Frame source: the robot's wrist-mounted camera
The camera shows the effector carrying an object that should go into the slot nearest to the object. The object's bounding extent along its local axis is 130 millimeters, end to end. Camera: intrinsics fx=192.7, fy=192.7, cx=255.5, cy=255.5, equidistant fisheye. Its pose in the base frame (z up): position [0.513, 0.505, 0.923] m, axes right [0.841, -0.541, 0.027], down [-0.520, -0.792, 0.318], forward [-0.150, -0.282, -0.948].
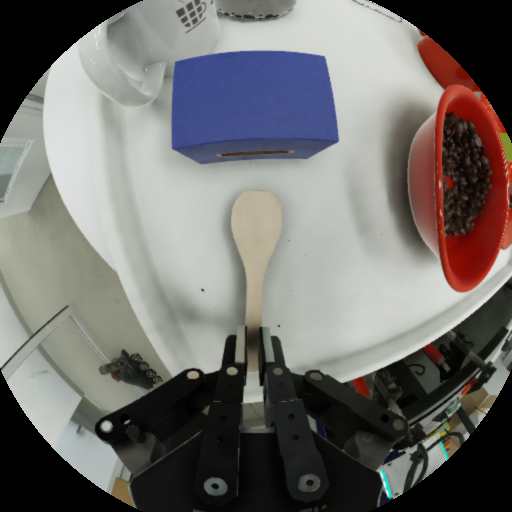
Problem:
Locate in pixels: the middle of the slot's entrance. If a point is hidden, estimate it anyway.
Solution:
(255, 153)
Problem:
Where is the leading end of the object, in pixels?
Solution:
(257, 189)
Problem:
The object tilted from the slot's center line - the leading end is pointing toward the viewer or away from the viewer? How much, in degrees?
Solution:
Away, 8°
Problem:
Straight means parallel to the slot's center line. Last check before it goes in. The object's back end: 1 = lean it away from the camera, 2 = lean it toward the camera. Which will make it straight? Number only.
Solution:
1
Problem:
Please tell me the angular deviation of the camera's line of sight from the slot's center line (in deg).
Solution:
78°
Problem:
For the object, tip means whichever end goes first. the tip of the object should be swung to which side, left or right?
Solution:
left
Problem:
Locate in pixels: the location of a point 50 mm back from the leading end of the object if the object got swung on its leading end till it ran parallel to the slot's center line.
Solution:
(262, 269)
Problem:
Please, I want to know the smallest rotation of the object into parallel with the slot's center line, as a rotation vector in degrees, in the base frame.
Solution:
[7, -4, 5]
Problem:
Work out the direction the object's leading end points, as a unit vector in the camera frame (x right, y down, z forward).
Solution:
[0.03, -0.98, -0.18]
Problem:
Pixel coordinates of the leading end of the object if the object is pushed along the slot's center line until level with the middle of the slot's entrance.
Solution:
(255, 157)
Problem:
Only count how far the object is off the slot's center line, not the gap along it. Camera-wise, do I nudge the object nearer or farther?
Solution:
nearer
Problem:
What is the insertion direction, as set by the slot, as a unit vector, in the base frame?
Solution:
[0.49, 0.87, 0.00]
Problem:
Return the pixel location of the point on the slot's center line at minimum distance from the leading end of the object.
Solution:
(257, 189)
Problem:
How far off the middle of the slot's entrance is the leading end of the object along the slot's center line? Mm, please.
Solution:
19.7 mm
